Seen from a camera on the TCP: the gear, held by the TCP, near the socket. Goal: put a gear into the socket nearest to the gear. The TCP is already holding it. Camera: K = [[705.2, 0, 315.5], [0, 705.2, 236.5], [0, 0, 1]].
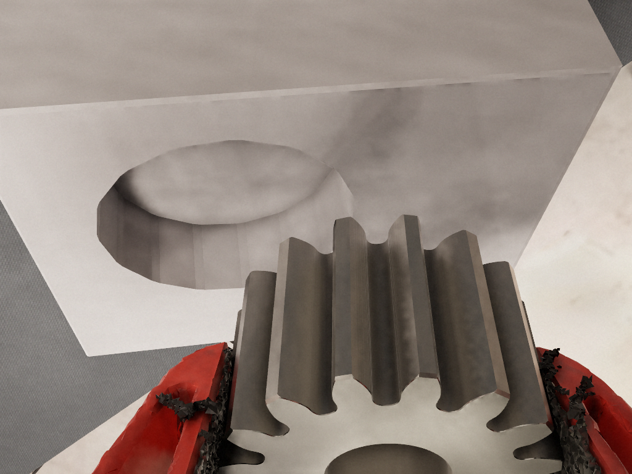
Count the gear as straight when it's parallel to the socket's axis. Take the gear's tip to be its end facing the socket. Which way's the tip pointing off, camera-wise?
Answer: Away from the camera.
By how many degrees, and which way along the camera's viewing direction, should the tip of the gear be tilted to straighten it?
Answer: 15° toward the camera
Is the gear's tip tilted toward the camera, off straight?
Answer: No.
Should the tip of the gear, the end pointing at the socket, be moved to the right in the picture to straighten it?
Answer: No
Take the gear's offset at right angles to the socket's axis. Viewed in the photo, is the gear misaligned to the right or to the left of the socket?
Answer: Right
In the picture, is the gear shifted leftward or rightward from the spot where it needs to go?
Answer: It's shifted rightward.
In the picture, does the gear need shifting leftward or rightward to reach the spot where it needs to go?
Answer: It needs shifting leftward.
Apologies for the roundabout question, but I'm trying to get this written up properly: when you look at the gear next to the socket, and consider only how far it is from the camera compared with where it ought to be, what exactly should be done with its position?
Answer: Move it farther from the camera
